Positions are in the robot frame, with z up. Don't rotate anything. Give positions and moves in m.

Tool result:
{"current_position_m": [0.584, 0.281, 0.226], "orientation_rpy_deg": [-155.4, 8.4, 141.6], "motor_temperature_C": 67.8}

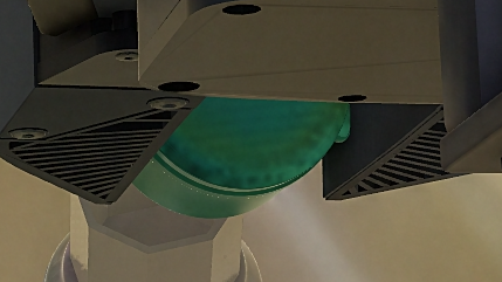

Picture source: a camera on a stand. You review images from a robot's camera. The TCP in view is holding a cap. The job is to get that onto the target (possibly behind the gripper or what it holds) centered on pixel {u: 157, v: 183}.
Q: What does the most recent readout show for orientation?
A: [-155.4, 8.4, 141.6]
